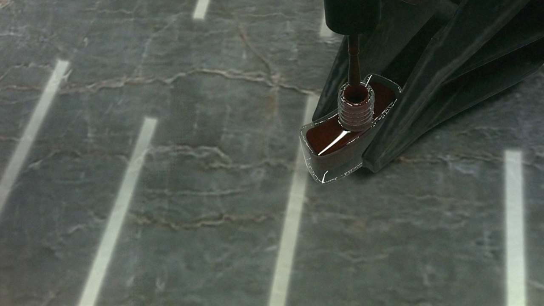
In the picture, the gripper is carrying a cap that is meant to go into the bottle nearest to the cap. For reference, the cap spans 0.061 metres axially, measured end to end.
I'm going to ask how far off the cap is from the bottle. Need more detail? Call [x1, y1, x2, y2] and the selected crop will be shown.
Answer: [310, 0, 430, 120]
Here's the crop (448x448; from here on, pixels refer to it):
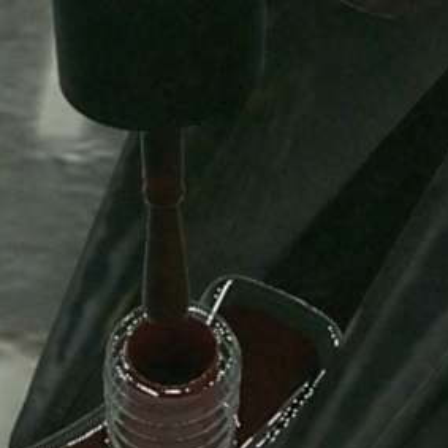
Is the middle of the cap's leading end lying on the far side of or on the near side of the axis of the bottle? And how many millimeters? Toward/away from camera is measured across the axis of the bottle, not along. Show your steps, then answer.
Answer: Leading end at (167, 316), bottle at (171, 348)
Gap along the axis ≈ 2.2 mm
Pushed straight in, it lands at (166, 331)
Its miss has a component of 17.8 px to the far side
Scale that way ≈ 9.83 px/mm
Offset = 17.8 / 9.83 = 1.8 mm
Answer: 1.8 mm to the far side
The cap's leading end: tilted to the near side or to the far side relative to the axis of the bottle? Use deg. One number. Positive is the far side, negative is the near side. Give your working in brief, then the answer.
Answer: Leading end at (167, 316)
30 mm back along its center line: (157, 10)
If it were straight, that would be at (176, 73)
The difference has a component of 70.5 px to the far side
At about 10.99 px/mm, that's 70.5 / 10.99 = 6.4 mm
Its top leans asin(6.4 / 30) = 12° that way, so its leading end points to the near side
Answer: -12
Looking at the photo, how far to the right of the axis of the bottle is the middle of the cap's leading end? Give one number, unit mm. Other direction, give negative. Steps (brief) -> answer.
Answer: Leading end at (167, 316), bottle at (171, 348)
Gap along the axis ≈ 2.2 mm
Pushed straight in, it lands at (166, 331)
Its miss has a component of 6.1 px left
Scale that way ≈ 11.75 px/mm
Offset = 6.1 / 11.75 = 0.5 mm
Answer: -0.5
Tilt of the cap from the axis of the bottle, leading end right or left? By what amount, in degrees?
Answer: 3° right
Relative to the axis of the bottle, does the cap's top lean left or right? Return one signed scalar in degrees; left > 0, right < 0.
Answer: 3
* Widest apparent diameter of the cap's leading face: 46 px
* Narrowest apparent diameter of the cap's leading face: 31 px
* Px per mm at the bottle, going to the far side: 9.9
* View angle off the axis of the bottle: 33°
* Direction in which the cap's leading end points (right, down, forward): [0.16, 0.61, 0.77]
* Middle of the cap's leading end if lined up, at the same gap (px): (172, 334)
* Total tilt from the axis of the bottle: 13°
